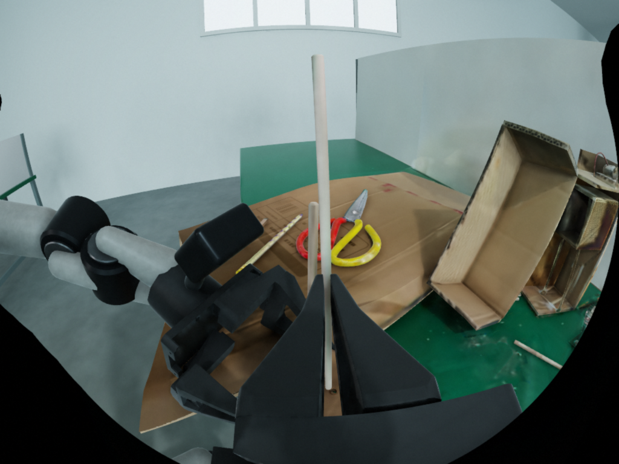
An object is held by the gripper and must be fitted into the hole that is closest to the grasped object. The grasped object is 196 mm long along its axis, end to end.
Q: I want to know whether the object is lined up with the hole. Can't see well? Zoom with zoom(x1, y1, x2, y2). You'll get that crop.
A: zoom(270, 320, 370, 420)
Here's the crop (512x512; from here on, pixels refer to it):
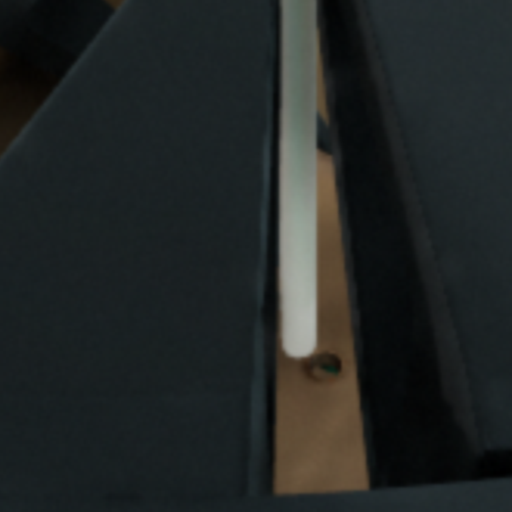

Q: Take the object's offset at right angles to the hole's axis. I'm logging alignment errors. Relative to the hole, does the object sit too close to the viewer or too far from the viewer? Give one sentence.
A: It sits too far from the viewer.

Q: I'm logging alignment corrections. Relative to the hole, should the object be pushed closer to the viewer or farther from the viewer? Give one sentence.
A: It should be pushed closer to the viewer.

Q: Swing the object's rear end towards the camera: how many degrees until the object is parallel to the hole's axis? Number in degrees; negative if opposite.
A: 0

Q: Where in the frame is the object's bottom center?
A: (299, 345)

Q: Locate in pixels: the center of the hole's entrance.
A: (325, 365)

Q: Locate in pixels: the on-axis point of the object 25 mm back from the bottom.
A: (298, 250)

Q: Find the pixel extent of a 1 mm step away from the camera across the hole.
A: 6.0

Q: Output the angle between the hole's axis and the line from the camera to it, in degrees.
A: 29

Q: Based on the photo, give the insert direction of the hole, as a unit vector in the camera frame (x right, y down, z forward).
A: [0.04, 0.88, 0.48]

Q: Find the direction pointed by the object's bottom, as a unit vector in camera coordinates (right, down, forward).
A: [0.05, 0.88, 0.48]

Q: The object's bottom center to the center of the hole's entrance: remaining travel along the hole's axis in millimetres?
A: 2.6 mm

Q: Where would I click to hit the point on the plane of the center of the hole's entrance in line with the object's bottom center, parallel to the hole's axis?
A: (298, 354)

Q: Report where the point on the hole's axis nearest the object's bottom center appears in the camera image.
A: (326, 356)
